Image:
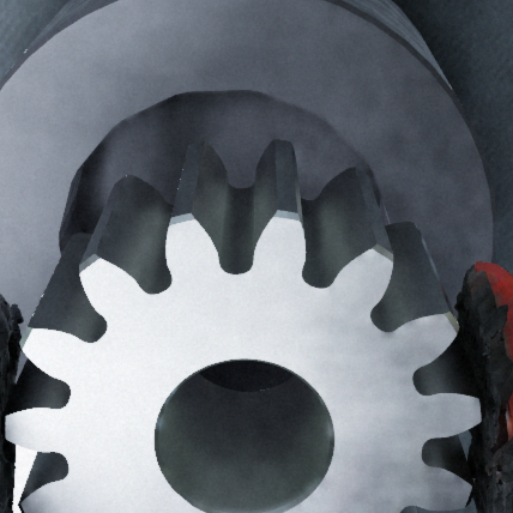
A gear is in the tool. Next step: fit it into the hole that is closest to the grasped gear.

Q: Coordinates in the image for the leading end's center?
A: [247, 326]
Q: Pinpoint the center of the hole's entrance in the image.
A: [225, 249]
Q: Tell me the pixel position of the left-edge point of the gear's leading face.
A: [50, 316]
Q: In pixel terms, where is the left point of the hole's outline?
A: [58, 240]
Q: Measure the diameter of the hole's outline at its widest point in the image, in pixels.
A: 330
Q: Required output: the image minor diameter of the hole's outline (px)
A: 303
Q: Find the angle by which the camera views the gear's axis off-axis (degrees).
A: 23
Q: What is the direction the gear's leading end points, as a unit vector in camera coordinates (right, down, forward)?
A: [-0.02, -0.29, 0.96]
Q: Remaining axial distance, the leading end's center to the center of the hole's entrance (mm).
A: 27.3 mm
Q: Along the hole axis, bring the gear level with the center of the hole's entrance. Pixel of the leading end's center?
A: [250, 231]
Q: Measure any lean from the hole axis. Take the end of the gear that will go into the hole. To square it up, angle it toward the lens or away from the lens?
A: Toward the lens
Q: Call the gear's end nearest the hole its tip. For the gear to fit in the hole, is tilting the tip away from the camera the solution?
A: No
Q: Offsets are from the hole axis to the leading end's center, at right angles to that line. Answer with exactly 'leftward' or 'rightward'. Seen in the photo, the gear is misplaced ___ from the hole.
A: rightward
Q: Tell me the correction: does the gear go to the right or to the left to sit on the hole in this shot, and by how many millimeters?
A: To the left, 3.1 millimeters
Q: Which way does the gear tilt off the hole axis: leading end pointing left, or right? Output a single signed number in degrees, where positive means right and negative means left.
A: 0
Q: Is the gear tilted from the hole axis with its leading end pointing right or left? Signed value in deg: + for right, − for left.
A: 0
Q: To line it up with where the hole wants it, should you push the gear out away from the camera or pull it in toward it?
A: Push out
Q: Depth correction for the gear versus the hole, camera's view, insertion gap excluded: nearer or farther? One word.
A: farther
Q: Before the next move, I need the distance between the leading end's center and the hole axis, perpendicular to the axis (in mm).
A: 4.1
